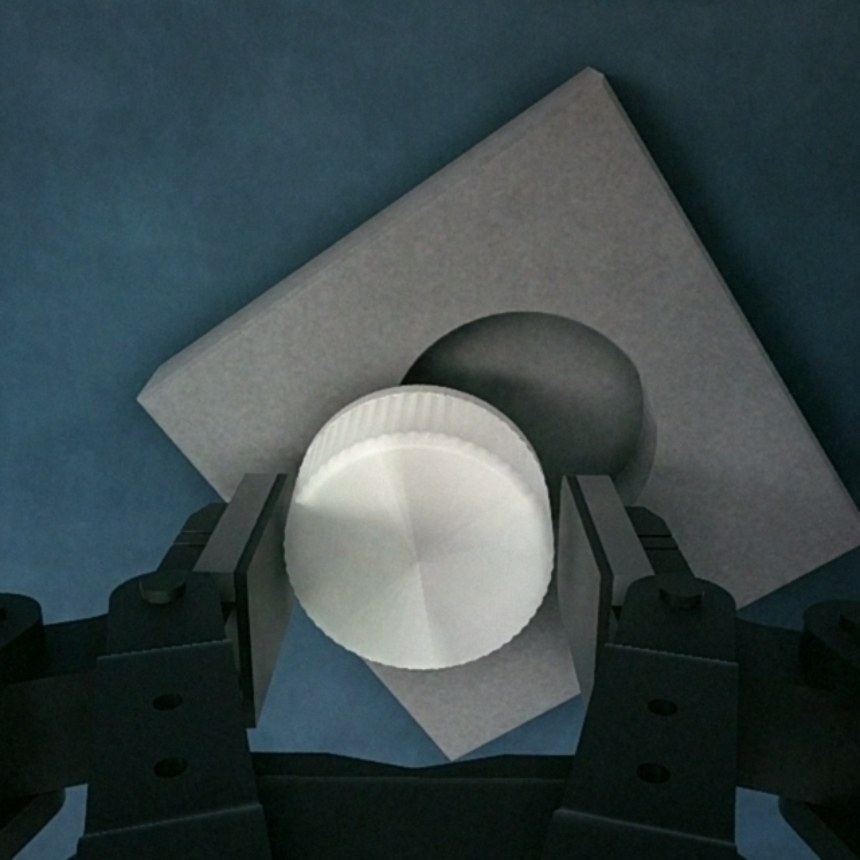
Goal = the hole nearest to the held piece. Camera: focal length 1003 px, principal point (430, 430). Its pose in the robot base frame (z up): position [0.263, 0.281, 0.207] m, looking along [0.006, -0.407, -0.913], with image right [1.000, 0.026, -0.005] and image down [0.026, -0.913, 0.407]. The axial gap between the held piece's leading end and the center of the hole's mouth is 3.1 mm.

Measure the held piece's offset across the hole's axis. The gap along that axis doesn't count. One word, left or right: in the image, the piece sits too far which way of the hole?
left
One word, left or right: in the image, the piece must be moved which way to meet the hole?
right
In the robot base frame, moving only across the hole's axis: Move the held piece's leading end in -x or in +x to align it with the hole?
+x
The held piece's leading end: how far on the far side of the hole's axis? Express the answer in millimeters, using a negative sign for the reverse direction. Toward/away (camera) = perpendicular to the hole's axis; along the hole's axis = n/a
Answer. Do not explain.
+7.9
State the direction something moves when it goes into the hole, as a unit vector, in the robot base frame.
[0.00, 0.00, -1.00]
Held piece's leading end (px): (422, 501)
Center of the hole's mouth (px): (521, 442)
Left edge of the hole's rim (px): (385, 452)
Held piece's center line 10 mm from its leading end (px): (420, 531)
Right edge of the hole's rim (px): (659, 432)
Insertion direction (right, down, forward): [0.01, -0.41, 0.91]
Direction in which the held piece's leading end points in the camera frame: [0.02, -0.40, 0.92]
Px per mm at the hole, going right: 6.2
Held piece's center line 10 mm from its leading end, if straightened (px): (421, 532)
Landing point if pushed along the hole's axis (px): (422, 492)
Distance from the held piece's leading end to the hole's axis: 18.5 mm
